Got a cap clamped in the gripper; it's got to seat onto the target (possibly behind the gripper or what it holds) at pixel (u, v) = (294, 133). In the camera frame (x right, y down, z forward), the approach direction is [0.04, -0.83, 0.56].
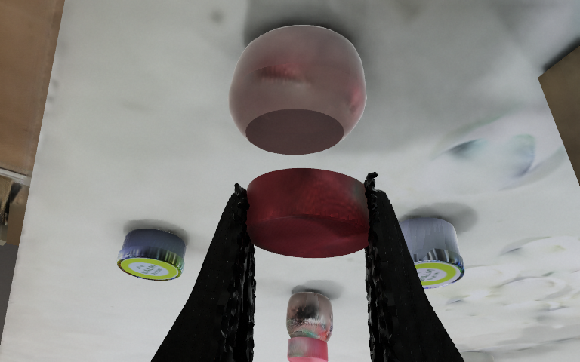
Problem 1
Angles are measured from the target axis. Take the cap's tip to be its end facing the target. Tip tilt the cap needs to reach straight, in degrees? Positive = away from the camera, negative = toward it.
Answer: +4°

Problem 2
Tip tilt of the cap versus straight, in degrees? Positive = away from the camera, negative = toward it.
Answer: -4°

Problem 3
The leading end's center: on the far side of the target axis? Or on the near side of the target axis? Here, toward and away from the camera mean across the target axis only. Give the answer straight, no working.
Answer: far side

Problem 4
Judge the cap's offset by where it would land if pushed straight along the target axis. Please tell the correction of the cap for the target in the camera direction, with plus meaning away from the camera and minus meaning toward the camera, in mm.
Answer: -8.7 mm

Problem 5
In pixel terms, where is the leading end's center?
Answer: (308, 194)

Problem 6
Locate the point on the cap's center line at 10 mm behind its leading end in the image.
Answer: (307, 227)

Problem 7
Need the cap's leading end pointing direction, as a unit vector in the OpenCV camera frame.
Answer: [0.05, -0.87, 0.49]

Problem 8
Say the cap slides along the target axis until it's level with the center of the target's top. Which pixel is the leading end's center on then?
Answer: (309, 152)
